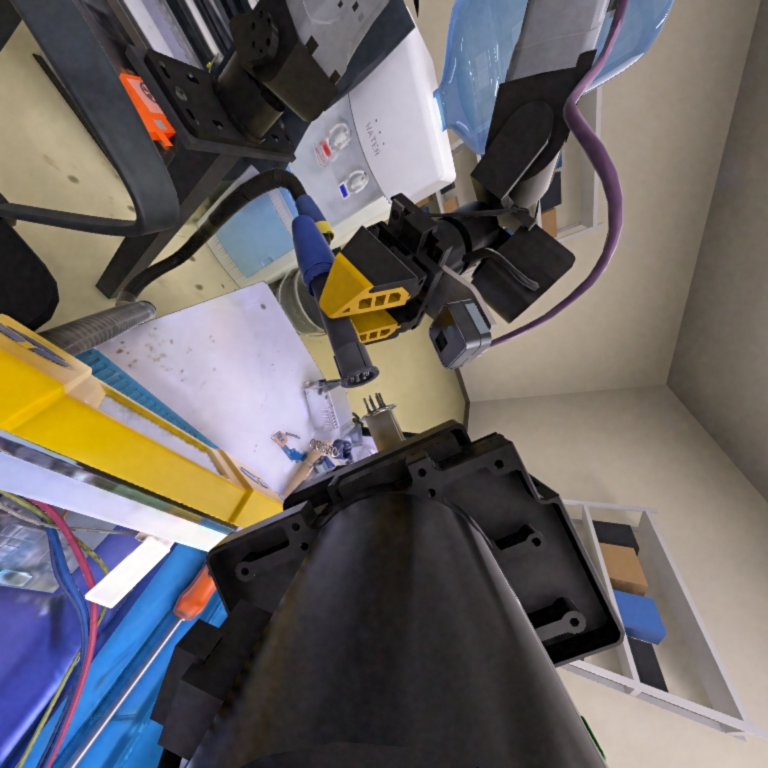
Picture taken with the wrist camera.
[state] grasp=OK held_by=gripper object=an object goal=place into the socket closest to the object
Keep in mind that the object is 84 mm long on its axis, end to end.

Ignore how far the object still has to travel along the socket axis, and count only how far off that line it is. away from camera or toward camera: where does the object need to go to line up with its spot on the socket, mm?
toward camera, 4 mm
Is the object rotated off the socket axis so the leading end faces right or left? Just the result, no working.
left
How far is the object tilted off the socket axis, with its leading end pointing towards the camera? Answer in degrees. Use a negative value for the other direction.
4
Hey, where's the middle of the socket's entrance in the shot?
(360, 379)
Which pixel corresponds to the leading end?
(371, 396)
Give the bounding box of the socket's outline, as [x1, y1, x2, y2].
[346, 371, 374, 385]
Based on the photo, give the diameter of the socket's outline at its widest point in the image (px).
29 px
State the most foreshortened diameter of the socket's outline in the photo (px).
10 px
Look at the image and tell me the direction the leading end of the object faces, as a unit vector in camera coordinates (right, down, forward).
[-0.39, -0.90, 0.22]
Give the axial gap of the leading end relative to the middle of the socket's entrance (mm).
14 mm
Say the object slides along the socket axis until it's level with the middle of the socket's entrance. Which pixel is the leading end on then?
(364, 379)
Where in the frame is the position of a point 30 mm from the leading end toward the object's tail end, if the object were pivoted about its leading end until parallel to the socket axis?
(385, 435)
